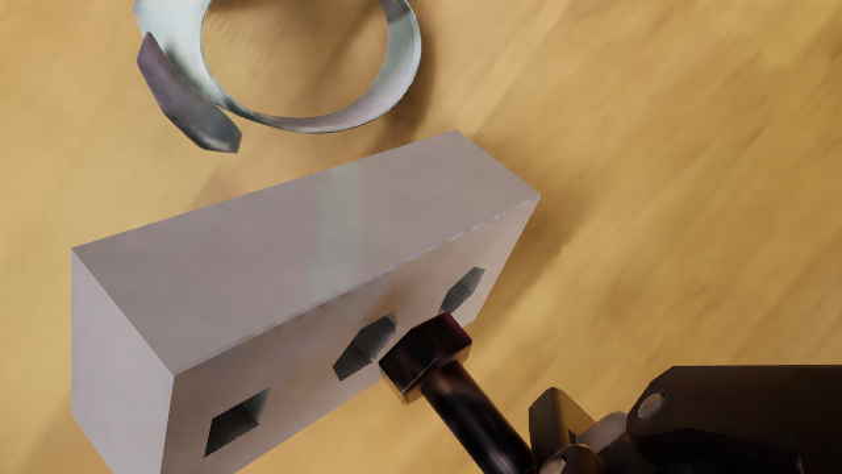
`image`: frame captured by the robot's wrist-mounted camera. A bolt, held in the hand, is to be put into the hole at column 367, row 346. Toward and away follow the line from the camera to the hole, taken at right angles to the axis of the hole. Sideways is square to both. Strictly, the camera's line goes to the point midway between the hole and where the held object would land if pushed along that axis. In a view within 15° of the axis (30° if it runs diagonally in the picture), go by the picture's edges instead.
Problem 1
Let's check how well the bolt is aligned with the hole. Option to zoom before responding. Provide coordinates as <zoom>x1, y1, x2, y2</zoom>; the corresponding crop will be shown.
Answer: <zoom>250, 104, 620, 474</zoom>
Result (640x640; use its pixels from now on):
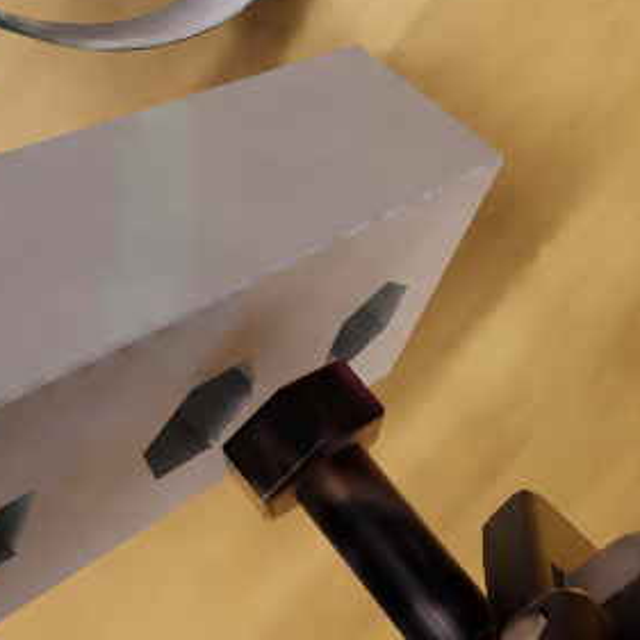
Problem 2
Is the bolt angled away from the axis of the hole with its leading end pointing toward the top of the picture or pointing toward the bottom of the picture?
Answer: Up
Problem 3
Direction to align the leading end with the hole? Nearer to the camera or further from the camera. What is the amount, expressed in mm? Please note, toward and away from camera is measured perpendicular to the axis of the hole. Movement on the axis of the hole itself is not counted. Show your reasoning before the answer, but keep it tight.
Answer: Leading end at (278, 409), hole at (202, 419)
Gap along the axis ≈ 10.6 mm
Pushed straight in, it lands at (225, 357)
Its miss has a component of 26.8 px nearer to the camera
Scale that way ≈ 2.48 px/mm
Offset = 26.8 / 2.48 = 10.8 mm
Answer: Further, 10.8 mm
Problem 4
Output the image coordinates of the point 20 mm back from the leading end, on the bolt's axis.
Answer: (373, 527)
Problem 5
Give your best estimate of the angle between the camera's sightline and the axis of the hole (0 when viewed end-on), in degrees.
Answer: 70°
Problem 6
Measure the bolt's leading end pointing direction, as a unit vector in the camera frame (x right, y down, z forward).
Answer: [-0.62, -0.71, 0.35]
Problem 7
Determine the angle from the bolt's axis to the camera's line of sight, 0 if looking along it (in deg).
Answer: 76°
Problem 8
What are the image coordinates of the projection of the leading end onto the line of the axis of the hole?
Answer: (252, 470)
